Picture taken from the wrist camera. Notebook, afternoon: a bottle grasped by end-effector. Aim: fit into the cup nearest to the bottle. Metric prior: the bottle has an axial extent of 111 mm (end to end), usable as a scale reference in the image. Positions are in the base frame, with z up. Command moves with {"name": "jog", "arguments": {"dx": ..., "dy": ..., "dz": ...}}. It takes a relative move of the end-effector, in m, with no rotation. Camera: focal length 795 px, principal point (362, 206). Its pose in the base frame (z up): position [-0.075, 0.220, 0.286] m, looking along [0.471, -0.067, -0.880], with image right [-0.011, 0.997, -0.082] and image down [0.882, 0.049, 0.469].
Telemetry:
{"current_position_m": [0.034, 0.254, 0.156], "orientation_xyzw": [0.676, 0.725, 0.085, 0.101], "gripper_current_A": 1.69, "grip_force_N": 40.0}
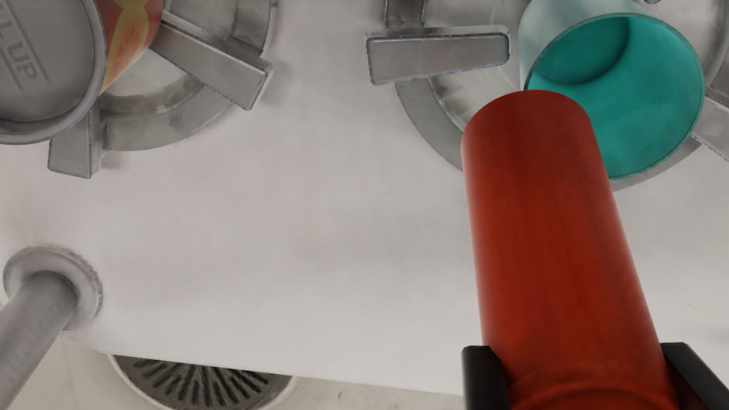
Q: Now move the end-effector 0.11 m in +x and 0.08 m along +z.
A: {"name": "jog", "arguments": {"dx": 0.110, "dy": 0.000, "dz": 0.080}}
